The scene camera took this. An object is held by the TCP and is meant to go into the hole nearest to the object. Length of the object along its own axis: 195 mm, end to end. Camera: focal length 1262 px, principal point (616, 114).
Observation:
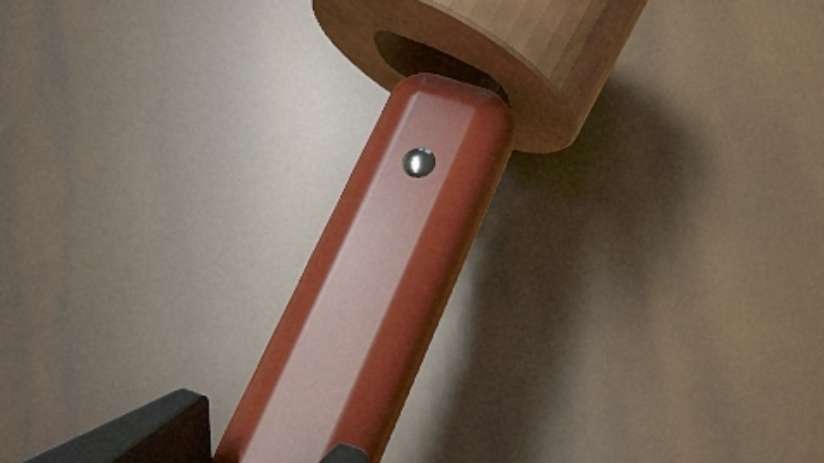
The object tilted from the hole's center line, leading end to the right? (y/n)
no

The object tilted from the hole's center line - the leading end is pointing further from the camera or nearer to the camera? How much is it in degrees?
6 deg further

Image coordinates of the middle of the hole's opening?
(441, 73)

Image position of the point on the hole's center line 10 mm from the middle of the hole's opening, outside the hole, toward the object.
(405, 135)

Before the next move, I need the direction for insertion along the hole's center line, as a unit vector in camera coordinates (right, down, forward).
[0.43, -0.83, 0.37]

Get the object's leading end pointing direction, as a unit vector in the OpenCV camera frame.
[0.32, -0.83, 0.46]

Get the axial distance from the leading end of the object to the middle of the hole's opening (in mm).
1.3

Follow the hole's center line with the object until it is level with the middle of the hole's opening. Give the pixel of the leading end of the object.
(470, 84)

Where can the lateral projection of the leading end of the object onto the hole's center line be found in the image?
(437, 81)
